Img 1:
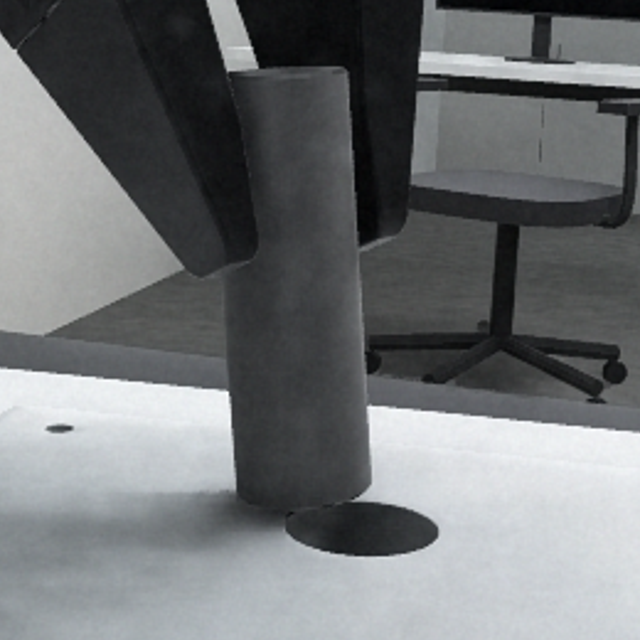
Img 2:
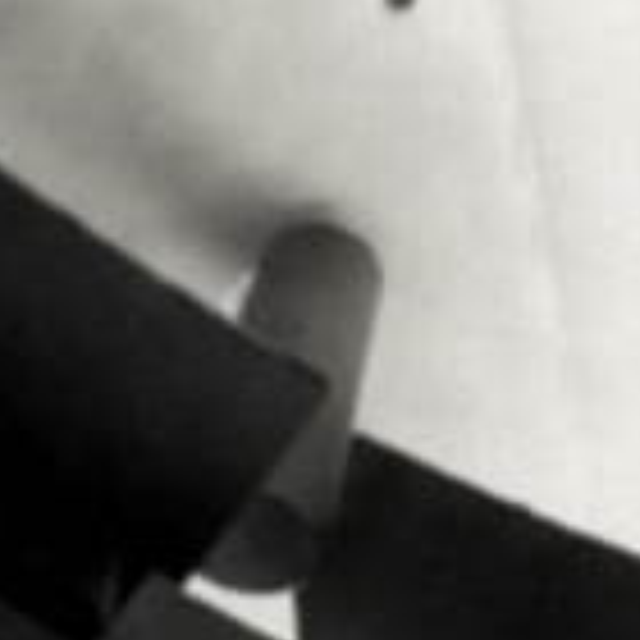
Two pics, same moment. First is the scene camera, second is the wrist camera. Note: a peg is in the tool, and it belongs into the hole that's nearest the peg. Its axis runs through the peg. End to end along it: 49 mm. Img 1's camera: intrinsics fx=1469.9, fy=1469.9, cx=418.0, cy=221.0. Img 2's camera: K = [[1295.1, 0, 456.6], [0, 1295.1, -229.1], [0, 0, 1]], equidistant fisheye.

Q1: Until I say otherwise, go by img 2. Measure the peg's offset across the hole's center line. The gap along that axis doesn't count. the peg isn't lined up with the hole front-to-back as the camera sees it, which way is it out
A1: forward, toward the camera
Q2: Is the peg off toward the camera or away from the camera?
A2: toward the camera
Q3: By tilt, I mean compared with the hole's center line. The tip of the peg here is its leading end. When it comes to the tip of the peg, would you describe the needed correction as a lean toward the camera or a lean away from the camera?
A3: Toward
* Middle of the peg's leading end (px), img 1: (304, 488)
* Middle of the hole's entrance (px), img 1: (362, 526)
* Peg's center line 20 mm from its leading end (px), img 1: (293, 323)
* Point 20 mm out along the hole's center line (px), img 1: (371, 354)
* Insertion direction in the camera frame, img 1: [-0.06, 0.99, 0.15]
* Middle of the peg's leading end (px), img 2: (321, 273)
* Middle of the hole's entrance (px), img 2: (289, 316)
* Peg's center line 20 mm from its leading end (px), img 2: (293, 368)
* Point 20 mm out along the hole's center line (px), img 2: (268, 423)
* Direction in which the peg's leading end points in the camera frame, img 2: [0.07, -0.21, 0.98]
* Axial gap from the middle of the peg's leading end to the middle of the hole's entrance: 1.4 mm
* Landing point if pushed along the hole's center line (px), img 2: (323, 266)
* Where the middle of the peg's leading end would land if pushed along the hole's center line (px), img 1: (304, 500)
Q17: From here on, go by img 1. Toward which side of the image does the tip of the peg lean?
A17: Right
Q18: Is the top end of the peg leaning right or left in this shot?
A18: Left.
